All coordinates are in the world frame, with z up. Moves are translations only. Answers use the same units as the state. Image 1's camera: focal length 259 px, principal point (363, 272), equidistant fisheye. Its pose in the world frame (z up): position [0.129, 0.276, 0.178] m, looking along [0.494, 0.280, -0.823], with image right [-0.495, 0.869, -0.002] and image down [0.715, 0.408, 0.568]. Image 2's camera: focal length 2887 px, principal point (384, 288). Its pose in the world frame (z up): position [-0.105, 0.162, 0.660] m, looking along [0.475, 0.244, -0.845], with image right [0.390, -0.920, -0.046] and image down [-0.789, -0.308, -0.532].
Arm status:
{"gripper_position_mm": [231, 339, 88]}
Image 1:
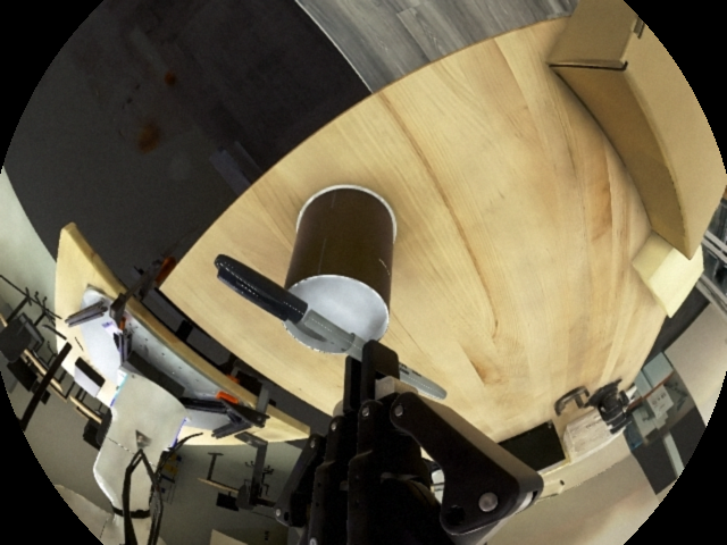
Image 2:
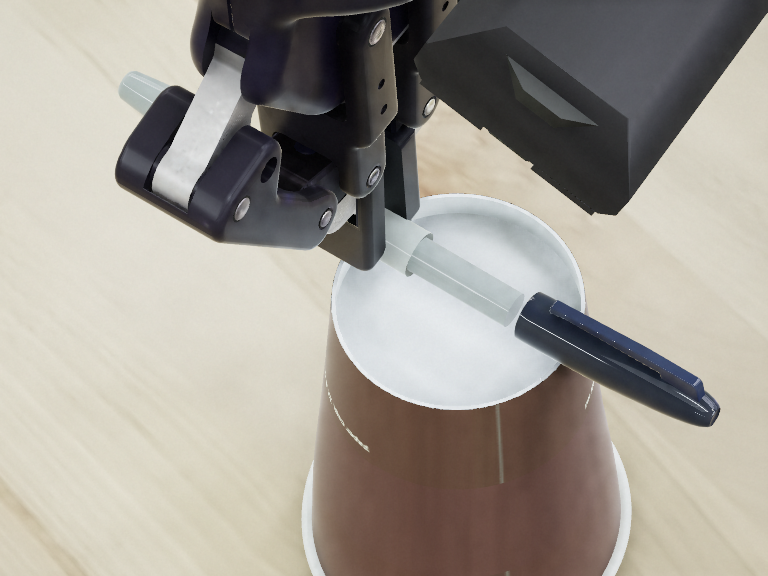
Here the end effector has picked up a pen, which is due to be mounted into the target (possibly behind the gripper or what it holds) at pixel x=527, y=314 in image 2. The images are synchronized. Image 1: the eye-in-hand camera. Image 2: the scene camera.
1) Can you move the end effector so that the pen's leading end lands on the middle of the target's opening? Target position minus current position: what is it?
[1, -3, -1]

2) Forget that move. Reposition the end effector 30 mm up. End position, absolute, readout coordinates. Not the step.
[231, 339, 118]
